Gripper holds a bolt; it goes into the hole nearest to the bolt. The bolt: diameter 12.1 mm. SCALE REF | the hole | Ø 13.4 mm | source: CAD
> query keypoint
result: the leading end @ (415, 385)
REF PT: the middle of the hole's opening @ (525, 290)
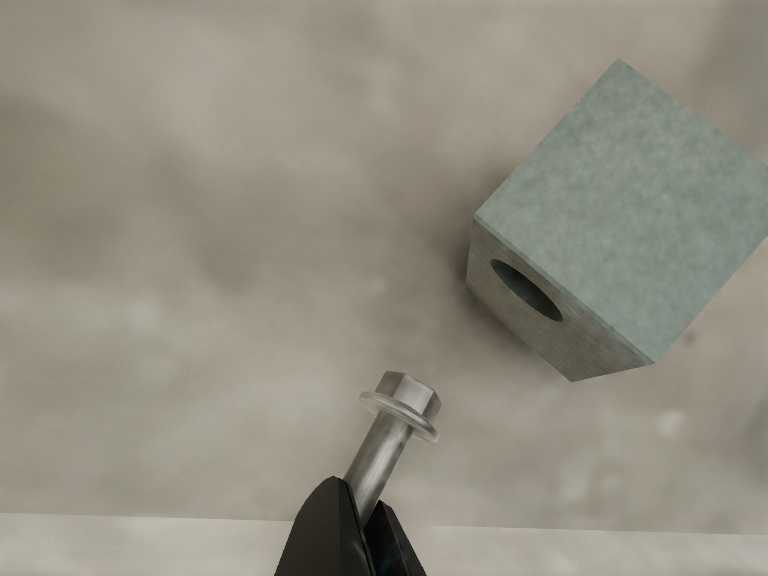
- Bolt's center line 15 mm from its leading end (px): (361, 484)
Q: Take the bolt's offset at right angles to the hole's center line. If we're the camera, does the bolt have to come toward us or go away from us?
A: away from us
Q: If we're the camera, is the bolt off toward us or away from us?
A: toward us
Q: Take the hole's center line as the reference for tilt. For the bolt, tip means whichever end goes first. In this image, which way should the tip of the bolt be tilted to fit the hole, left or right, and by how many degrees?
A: Right, 13 degrees
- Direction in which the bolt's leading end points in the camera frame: [0.48, -0.81, 0.34]
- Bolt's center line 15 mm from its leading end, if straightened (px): (340, 467)
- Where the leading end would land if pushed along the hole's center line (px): (515, 274)
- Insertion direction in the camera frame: [0.68, -0.73, 0.07]
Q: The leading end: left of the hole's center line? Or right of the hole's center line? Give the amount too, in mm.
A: Left, 3 mm
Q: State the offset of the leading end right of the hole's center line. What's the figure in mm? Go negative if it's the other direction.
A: -3
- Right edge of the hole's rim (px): (561, 321)
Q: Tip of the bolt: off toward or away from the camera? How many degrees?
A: Away, 15°
